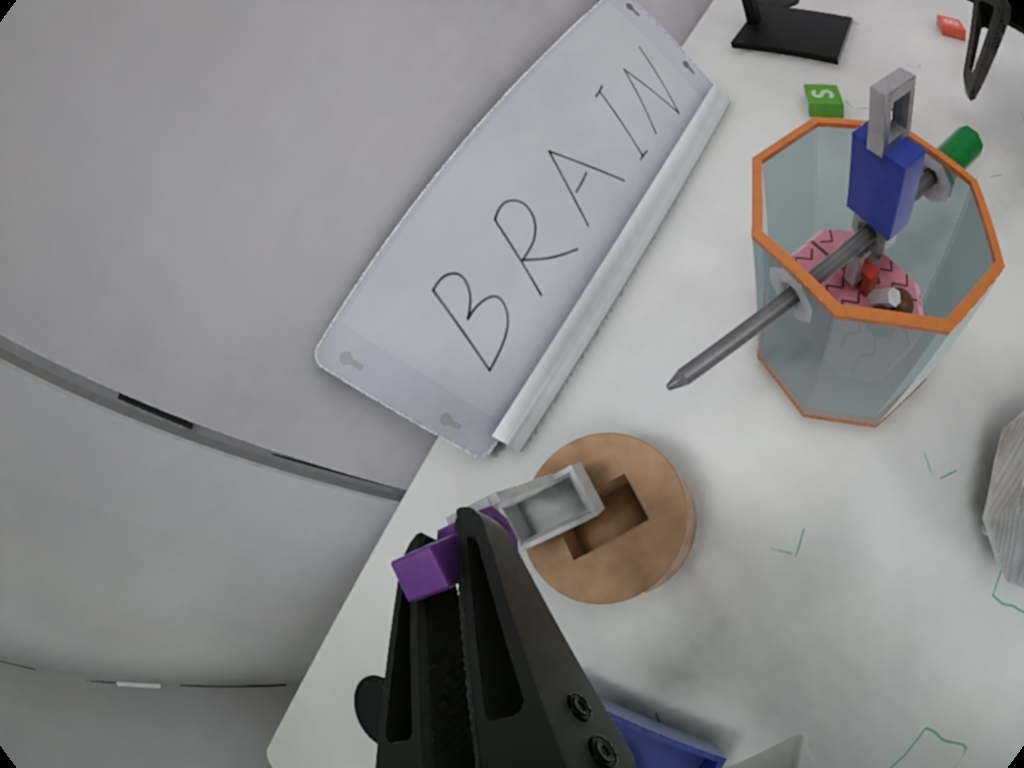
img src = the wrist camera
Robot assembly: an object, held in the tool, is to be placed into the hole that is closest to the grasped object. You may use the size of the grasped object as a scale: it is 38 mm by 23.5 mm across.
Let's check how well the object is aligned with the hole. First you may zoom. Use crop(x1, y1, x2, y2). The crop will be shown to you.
crop(370, 280, 770, 680)
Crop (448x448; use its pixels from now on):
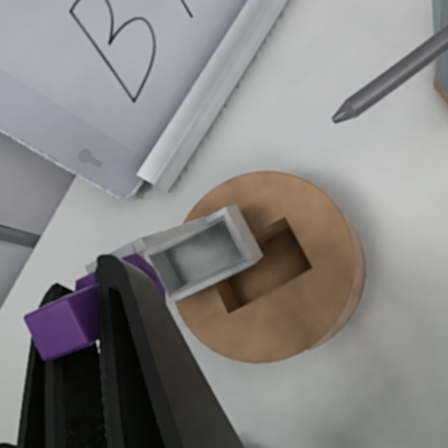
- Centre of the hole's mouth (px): (256, 265)
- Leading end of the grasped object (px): (208, 251)
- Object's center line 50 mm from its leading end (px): (160, 277)
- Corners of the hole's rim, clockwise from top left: (204, 262), (284, 215), (312, 267), (228, 314)
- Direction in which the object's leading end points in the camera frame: [0.39, 0.10, 0.92]
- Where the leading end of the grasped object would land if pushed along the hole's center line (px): (217, 253)

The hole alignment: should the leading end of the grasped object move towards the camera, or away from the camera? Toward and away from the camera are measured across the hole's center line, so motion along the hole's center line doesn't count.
Towards

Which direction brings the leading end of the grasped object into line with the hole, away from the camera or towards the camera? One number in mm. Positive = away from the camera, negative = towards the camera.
-17.8

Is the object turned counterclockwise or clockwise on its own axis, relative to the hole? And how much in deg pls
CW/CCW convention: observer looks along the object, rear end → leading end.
Clockwise, 3°

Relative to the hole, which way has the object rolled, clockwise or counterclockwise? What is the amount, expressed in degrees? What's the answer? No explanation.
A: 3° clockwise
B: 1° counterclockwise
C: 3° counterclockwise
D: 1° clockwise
A

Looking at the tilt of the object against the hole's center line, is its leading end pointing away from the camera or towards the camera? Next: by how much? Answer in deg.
Away, 11°

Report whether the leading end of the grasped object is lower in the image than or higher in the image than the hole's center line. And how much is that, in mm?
Higher, 0.5 mm

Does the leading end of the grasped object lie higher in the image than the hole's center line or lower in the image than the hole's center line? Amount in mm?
Higher, 0.5 mm

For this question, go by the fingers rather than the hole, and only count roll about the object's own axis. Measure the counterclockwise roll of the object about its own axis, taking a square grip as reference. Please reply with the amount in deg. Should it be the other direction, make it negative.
-5

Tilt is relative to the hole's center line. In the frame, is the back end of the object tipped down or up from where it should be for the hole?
down

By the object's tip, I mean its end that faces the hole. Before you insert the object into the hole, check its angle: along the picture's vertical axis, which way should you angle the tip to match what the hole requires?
Down
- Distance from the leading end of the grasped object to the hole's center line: 17.9 mm
